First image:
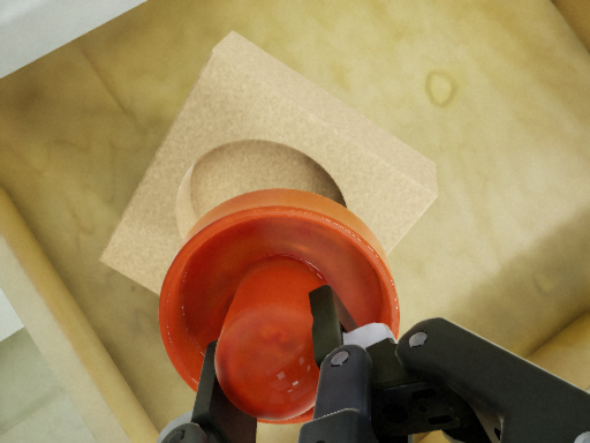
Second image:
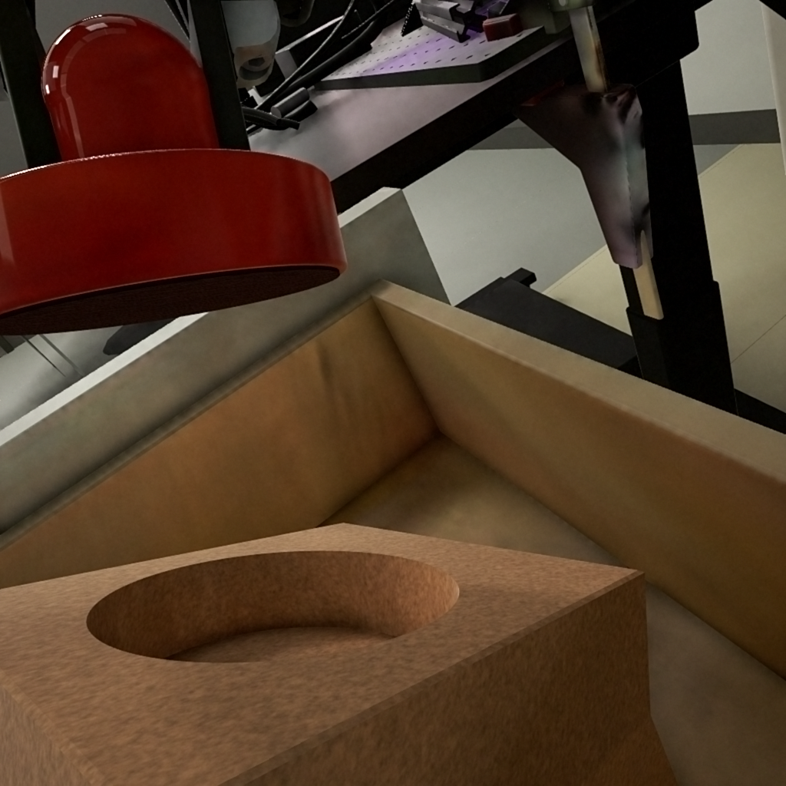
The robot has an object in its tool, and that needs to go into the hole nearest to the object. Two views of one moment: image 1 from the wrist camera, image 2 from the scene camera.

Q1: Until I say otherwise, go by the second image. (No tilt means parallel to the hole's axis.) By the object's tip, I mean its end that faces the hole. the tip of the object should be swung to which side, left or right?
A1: left

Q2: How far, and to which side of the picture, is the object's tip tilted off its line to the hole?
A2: 11° to the right

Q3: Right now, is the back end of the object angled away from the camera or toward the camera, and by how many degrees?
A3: Toward the camera, 6 degrees

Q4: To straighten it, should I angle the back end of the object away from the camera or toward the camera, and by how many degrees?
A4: Away from the camera, 6 degrees

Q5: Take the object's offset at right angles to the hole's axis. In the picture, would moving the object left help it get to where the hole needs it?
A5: No

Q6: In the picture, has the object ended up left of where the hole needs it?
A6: Yes
